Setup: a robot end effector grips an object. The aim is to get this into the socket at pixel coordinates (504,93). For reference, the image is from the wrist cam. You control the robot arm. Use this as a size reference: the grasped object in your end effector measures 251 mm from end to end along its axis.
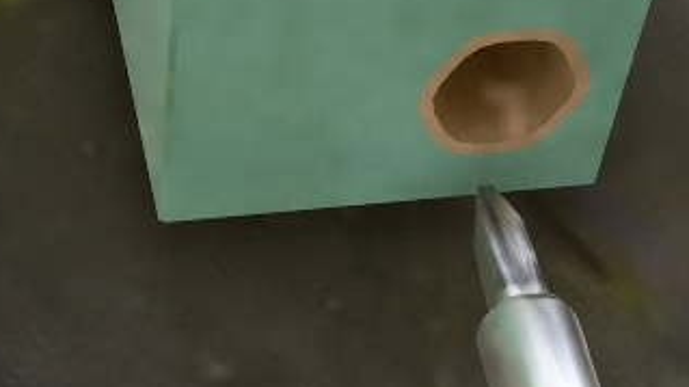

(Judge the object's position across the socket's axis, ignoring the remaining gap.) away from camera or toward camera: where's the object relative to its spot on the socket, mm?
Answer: away from camera, 9.4 mm
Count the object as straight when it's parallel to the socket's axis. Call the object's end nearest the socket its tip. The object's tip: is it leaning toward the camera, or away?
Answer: away
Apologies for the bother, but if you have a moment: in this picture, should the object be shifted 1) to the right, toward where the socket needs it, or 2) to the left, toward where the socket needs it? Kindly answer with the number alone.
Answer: 1
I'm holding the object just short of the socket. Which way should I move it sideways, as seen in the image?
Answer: Right.
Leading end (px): (483, 186)
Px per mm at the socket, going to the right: 10.6
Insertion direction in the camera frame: [-0.19, -0.78, 0.60]
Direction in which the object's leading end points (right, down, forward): [-0.16, -0.75, 0.64]
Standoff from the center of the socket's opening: 2.3 mm
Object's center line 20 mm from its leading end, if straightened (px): (537, 346)
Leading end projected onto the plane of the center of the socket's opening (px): (477, 169)
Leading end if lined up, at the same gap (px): (510, 110)
